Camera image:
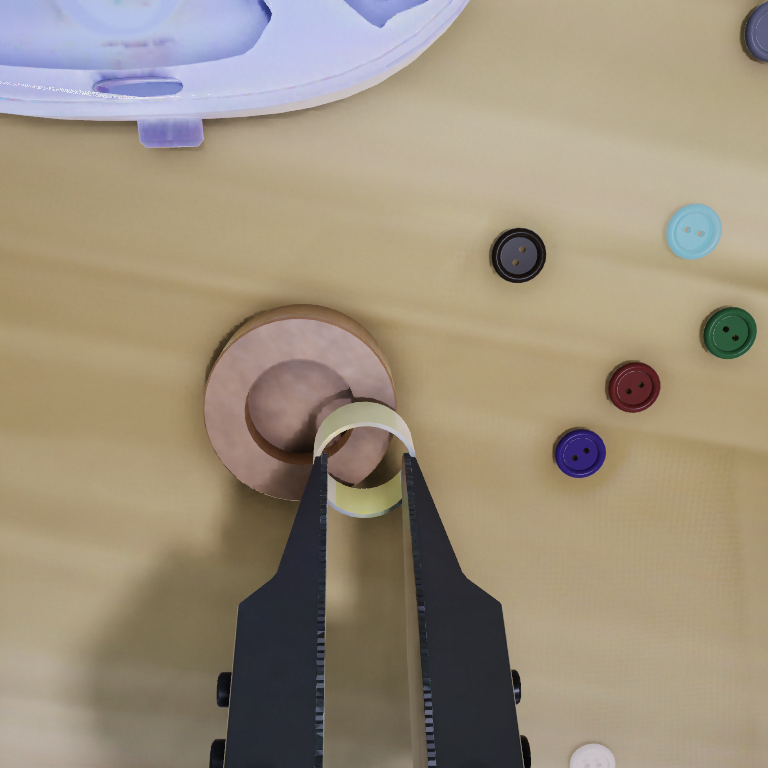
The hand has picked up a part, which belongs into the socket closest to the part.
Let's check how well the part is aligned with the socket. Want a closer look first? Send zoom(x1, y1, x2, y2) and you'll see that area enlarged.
zoom(180, 230, 620, 670)
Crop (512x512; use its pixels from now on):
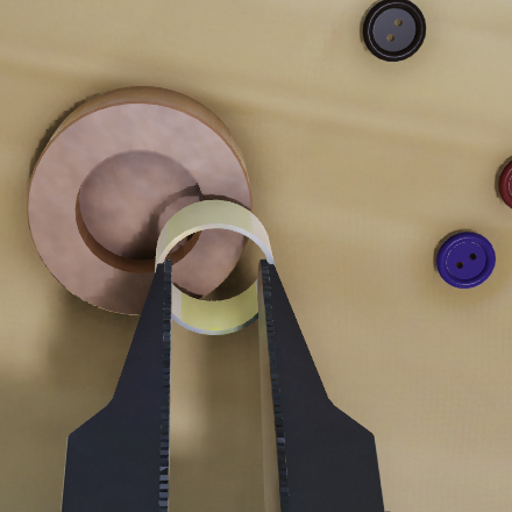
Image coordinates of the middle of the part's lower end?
(213, 253)
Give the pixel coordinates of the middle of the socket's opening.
(140, 212)
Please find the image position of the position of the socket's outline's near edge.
(142, 149)
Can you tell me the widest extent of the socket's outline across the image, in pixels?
130 px
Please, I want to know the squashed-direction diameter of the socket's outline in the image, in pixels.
122 px
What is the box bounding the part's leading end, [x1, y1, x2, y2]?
[156, 199, 270, 305]
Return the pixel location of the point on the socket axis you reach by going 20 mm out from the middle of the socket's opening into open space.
(133, 252)
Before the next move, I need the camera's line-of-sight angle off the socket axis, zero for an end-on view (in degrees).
18.0°
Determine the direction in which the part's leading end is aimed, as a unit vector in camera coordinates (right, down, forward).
[-0.06, -0.32, 0.95]
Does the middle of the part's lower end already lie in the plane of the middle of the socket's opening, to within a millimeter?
no
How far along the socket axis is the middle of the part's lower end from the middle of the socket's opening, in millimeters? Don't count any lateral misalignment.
3 mm
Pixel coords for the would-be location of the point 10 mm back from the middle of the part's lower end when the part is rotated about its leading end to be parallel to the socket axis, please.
(215, 275)
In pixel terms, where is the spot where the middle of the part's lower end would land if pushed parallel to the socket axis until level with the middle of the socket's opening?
(213, 246)
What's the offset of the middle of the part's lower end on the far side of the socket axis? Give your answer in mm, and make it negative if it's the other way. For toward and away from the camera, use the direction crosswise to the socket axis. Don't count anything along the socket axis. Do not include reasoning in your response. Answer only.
+6
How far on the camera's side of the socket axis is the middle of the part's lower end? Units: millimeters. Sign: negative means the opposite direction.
-6
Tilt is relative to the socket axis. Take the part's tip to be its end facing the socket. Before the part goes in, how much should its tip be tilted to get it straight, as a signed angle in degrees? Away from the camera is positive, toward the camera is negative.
+3.0°
